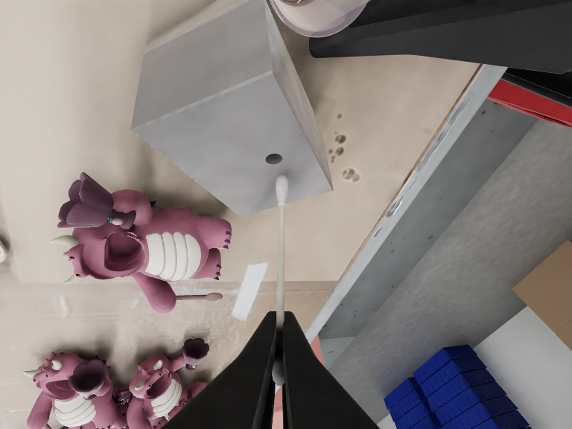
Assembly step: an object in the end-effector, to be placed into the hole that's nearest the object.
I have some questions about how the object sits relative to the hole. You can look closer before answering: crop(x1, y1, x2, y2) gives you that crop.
crop(210, 120, 350, 260)
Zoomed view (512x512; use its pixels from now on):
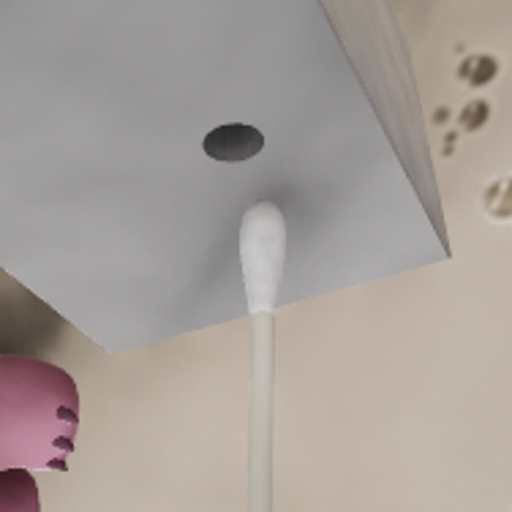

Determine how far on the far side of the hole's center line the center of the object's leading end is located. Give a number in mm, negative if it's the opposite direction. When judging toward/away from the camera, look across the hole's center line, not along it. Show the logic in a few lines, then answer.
Leading end at (263, 200), hole at (233, 143)
Gap along the axis ≈ 0.2 mm
Pushed straight in, it lands at (263, 198)
Its miss has a component of 57.7 px away from the camera
Scale that way ≈ 5.75 px/mm
Offset = 57.7 / 5.75 = 10.0 mm
Answer: +10.0

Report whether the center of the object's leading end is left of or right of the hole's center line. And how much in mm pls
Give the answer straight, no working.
Right, 2.5 mm

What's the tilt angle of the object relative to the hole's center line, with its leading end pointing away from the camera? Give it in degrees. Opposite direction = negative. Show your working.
Leading end at (263, 200)
30 mm back along its center line: (260, 465)
If it were straight, that would be at (293, 458)
The difference has a component of 5.1 px away from the camera
At about 3.83 px/mm, that's 5.1 / 3.83 = 1.3 mm
Its rear end leans asin(1.3 / 30) = 2° that way, so its leading end points toward the camera
Answer: -2
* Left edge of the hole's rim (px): (202, 146)
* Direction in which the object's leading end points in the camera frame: [0.00, -0.91, 0.42]
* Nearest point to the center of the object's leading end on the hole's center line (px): (233, 145)
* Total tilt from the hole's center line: 7°
